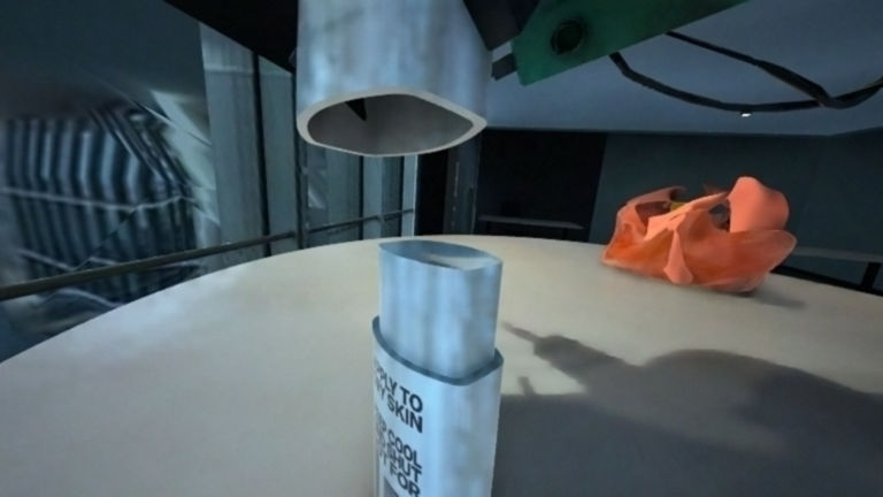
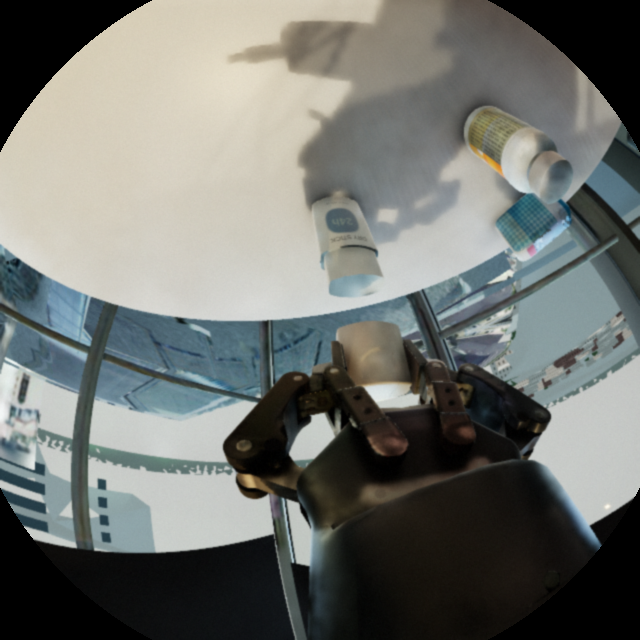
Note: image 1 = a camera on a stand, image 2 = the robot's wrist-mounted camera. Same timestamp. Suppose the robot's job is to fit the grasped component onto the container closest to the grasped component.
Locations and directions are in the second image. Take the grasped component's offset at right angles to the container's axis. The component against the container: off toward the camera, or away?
away

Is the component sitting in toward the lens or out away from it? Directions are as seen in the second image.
out

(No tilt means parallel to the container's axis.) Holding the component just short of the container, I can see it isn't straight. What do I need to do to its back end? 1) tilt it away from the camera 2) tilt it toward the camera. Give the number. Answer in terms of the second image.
1

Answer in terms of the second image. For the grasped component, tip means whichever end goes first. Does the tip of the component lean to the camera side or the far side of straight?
It leans to the far side, by 7°.

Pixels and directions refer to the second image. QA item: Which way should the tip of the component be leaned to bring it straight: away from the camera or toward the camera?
The tip should be leaned 7° toward the camera.

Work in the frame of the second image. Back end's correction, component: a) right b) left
a

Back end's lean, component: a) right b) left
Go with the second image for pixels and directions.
b
